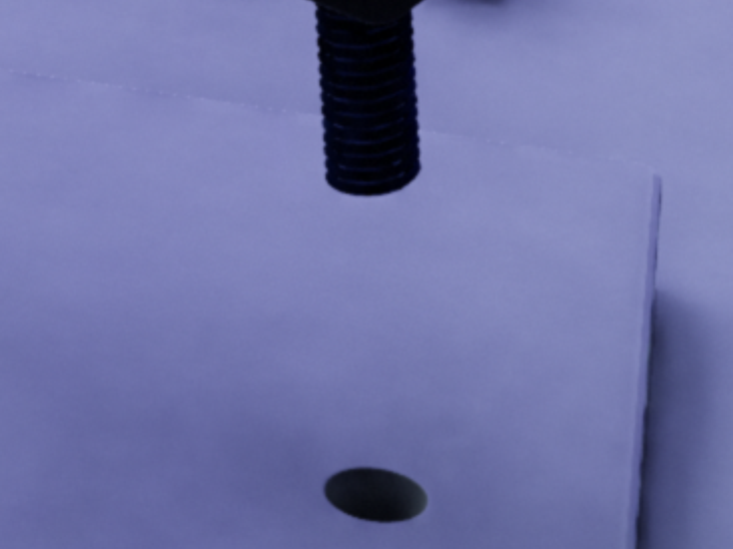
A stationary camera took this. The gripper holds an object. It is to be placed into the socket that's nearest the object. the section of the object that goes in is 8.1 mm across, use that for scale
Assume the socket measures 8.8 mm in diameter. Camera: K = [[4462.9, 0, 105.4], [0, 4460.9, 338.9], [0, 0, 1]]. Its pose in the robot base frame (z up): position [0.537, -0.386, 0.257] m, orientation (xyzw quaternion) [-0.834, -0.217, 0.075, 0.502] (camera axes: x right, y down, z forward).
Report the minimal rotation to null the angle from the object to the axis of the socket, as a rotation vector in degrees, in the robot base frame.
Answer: [-6, 8, 0]
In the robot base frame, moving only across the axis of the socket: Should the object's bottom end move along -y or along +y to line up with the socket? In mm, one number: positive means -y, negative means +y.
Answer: -1.1
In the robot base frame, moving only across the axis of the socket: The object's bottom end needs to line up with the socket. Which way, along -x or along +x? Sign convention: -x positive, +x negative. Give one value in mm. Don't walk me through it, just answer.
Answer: -4.0
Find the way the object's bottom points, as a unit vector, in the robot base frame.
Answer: [0.14, 0.11, -0.98]
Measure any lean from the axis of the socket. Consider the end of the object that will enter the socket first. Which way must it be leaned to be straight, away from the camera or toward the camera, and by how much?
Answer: Toward the camera, 3°
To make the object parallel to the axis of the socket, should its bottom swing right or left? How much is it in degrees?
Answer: left, 10°
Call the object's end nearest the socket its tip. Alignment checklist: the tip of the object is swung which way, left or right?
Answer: right
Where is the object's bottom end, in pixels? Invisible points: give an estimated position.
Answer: (373, 174)
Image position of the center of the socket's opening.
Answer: (376, 493)
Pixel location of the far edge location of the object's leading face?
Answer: (376, 151)
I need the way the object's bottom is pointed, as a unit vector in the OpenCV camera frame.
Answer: [0.08, 0.85, 0.51]
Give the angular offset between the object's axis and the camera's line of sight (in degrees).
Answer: 61°
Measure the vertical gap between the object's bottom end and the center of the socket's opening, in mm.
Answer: 31.0 mm
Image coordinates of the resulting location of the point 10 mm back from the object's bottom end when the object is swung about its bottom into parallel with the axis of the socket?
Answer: (387, 68)
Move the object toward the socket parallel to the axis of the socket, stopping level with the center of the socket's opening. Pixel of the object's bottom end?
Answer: (330, 485)
